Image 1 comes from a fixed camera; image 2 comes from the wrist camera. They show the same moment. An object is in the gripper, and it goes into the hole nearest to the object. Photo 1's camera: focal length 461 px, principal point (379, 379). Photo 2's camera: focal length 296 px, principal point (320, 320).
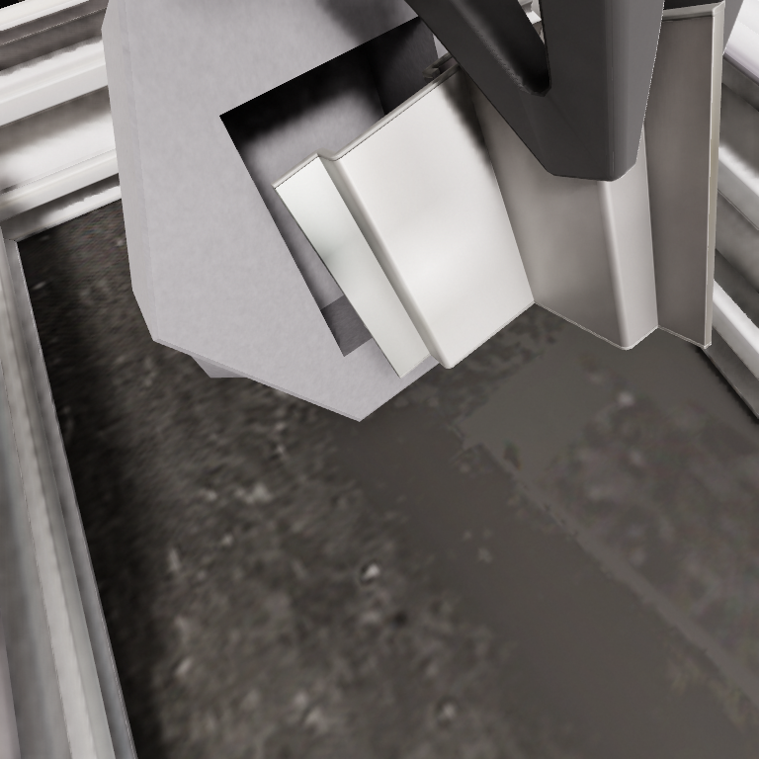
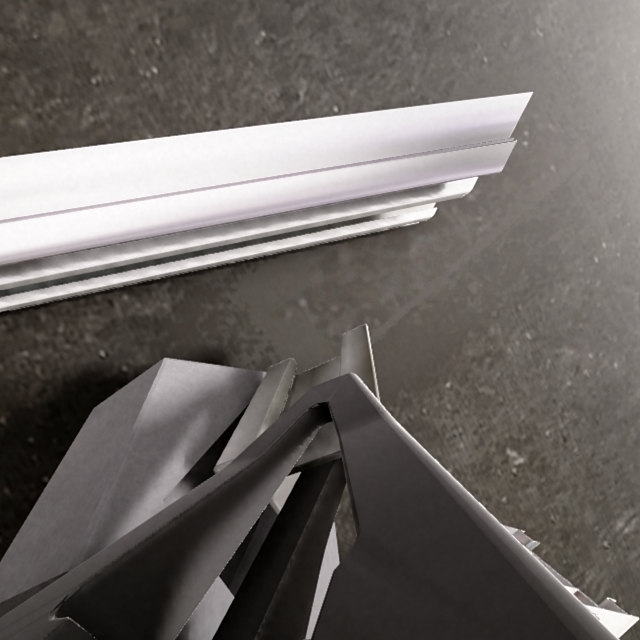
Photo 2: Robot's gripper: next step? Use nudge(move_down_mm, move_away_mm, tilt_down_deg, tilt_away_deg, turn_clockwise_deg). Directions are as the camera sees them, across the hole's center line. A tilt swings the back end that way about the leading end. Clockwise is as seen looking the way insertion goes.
nudge(7.7, -5.6, -5, -5, 8)
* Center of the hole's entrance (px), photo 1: (381, 203)
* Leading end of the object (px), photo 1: (428, 233)
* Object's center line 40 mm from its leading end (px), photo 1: (554, 294)
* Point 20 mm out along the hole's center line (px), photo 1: (433, 214)
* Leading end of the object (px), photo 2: (280, 455)
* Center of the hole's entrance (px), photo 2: (259, 490)
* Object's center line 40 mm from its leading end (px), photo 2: (378, 419)
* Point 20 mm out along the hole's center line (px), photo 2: (304, 469)
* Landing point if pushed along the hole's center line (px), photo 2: (261, 464)
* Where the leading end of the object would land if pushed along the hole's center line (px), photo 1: (407, 227)
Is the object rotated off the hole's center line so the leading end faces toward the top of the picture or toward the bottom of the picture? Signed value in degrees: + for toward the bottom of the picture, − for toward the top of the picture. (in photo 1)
-6
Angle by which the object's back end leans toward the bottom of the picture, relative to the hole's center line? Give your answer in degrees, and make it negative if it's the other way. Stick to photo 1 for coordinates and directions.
6
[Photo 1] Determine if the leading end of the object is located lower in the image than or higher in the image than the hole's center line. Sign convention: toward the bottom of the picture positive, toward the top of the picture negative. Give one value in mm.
3.9
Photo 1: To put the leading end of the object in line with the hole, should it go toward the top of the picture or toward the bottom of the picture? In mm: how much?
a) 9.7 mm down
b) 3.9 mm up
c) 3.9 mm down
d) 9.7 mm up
b
